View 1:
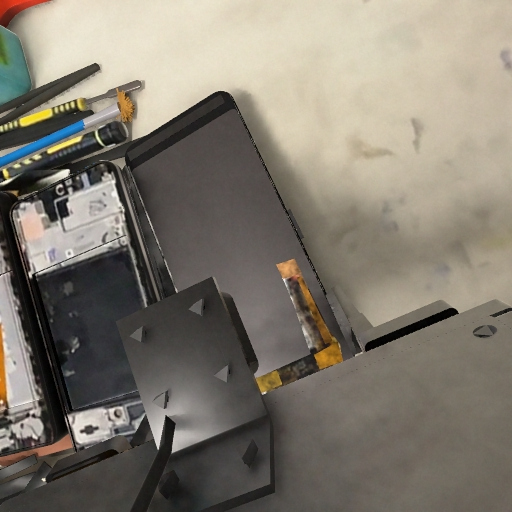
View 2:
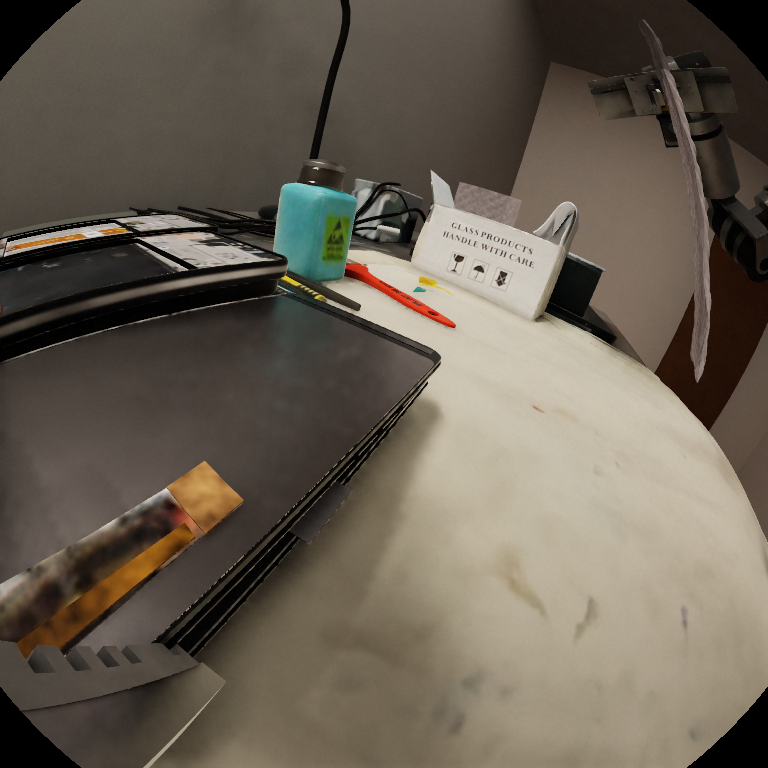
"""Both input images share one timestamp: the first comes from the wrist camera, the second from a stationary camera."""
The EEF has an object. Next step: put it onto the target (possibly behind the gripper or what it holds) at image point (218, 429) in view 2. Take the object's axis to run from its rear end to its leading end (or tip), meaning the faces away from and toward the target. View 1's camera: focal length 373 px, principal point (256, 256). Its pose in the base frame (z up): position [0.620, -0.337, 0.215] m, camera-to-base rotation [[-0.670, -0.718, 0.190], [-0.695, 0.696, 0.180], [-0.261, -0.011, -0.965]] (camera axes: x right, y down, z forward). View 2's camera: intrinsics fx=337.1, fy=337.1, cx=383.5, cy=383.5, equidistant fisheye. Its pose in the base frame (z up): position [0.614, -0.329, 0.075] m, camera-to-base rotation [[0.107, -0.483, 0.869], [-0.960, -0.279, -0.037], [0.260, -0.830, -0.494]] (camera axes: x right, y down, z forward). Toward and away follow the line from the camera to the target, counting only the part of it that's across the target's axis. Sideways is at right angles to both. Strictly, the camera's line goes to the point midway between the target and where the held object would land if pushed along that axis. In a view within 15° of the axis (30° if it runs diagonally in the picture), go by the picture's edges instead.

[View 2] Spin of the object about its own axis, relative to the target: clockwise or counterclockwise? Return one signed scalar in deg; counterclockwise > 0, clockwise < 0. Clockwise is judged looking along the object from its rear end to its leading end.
0
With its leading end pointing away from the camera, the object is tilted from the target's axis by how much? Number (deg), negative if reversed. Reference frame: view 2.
-3
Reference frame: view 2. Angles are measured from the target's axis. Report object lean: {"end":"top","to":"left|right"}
{"end":"top","to":"right"}
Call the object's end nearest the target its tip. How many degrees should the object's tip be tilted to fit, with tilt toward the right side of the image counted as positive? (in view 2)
4°
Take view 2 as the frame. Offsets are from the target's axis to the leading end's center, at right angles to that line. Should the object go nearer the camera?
Yes
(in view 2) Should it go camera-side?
Yes.
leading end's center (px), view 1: (227, 246)
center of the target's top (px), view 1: (239, 247)
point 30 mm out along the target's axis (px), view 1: (220, 245)
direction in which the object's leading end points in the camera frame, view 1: [0.29, 0.09, 0.95]
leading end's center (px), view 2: (215, 384)
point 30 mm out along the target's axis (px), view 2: (219, 310)
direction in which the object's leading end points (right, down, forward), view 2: [-0.30, 0.85, 0.43]
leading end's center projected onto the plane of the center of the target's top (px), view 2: (216, 420)
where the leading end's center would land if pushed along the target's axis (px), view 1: (233, 246)
